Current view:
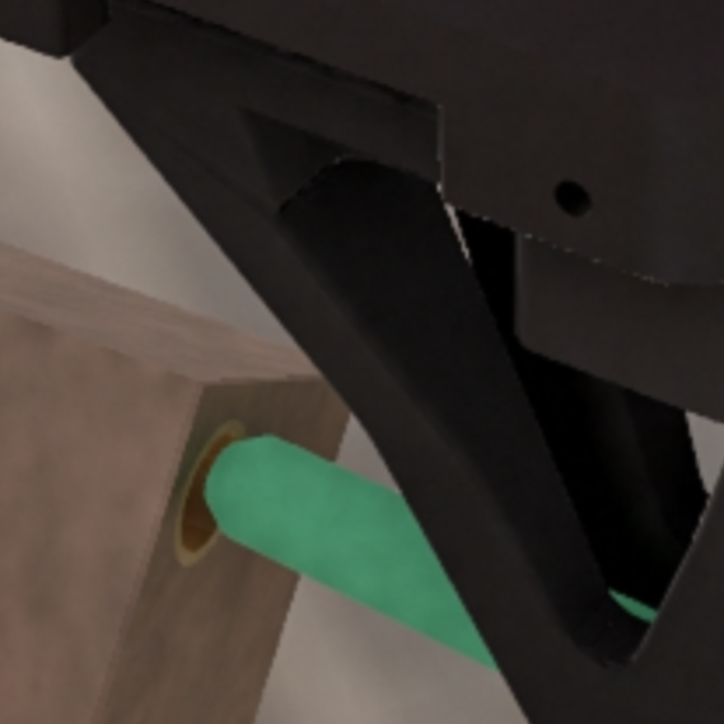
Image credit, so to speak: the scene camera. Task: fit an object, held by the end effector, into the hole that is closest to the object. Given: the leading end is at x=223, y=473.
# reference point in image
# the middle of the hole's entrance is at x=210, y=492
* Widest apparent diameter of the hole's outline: 128 px
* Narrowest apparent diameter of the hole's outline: 43 px
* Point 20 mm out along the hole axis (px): x=440, y=579
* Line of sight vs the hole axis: 70°
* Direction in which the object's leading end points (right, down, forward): [-0.81, -0.37, 0.46]
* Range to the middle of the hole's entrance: 41.8 cm
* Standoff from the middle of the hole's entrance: 1.1 mm
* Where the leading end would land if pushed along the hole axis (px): x=210, y=468
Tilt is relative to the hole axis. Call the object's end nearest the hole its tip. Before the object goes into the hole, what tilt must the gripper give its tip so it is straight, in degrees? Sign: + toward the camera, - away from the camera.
+4°
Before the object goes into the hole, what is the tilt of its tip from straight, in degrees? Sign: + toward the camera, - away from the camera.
-4°
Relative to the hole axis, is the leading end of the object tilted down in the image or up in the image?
Up
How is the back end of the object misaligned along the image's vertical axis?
Tilted down
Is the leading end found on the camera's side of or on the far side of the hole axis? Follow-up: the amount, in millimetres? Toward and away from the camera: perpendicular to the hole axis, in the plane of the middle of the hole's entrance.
2.0 mm to the camera's side
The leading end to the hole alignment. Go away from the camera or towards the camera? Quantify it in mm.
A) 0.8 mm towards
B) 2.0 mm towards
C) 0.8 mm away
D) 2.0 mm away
D
